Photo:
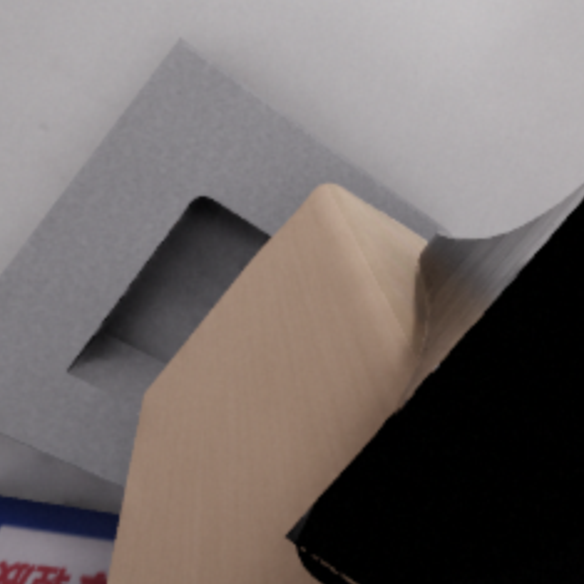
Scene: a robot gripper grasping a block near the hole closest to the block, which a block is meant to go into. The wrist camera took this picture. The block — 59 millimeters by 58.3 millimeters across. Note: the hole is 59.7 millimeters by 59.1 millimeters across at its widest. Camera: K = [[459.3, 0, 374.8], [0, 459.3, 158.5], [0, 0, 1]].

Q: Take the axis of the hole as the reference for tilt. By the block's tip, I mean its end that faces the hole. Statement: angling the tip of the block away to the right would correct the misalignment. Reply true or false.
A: true
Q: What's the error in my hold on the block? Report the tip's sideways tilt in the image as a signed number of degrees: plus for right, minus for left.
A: -4°
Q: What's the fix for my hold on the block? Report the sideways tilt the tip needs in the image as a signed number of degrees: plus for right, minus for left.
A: 4°
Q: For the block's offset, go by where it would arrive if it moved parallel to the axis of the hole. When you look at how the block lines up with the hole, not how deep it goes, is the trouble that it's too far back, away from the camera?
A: No
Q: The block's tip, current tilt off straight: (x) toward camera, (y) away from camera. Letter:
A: x
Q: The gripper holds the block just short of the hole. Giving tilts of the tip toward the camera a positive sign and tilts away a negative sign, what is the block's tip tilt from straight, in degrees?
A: +15°
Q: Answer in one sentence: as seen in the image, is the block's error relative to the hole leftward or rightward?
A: Its error is rightward.
